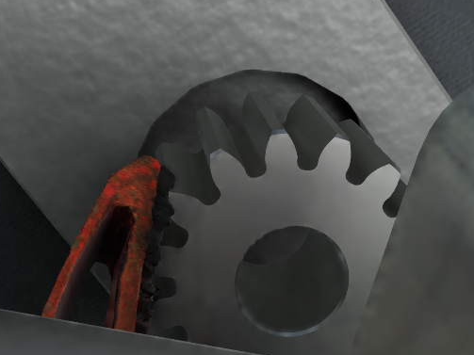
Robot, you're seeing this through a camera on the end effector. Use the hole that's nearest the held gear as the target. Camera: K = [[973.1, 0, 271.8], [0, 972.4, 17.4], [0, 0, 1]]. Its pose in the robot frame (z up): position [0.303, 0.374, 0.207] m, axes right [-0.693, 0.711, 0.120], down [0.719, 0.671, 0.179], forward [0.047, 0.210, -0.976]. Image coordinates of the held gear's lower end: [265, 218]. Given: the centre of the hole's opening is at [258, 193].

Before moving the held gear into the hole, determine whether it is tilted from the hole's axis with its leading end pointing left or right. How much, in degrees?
2.5° left

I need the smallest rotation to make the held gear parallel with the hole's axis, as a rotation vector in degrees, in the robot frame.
[0, 3, 0]

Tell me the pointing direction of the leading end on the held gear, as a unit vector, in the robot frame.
[0.05, 0.01, -1.00]

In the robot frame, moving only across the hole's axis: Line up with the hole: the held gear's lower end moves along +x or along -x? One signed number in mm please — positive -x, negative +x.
-1

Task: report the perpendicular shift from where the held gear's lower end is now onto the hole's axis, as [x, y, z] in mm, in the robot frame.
[1.5, 2.6, 0.0]

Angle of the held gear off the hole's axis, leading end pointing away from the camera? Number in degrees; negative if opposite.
1.9

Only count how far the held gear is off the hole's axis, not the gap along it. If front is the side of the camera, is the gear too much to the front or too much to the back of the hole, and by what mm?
Too much to the front, 3 mm.

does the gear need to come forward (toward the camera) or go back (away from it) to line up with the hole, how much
back, 3 mm
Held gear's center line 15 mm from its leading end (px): [280, 253]
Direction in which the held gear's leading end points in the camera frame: [-0.15, -0.14, 0.98]
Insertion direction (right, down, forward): [-0.12, -0.18, 0.98]
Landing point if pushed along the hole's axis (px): [253, 178]
